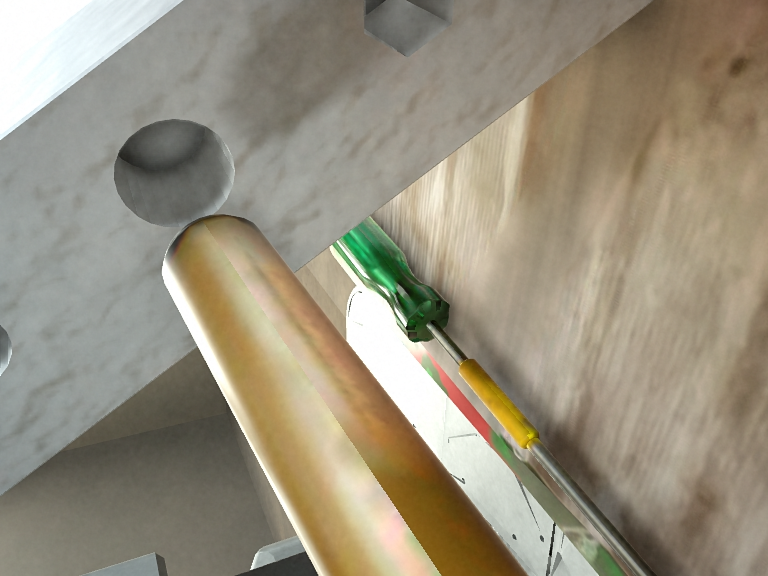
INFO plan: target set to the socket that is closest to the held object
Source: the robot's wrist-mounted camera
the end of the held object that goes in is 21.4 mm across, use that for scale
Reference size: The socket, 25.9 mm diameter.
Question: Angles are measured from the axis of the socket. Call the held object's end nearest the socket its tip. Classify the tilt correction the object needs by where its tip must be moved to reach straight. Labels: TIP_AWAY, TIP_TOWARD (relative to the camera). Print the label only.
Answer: TIP_AWAY
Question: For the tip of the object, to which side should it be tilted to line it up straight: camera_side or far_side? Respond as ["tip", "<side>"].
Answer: ["tip", "far_side"]
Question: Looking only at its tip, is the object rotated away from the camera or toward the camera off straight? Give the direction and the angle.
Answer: Toward the camera, 10°
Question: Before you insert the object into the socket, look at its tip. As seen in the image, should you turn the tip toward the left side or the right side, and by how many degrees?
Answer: The right side, 7 degrees
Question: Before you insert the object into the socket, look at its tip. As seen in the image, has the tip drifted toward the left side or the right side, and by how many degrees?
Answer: The left side, 7 degrees
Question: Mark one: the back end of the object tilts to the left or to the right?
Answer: right
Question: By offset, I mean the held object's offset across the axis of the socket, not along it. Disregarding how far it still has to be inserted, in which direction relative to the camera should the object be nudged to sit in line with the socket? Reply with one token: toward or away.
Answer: toward
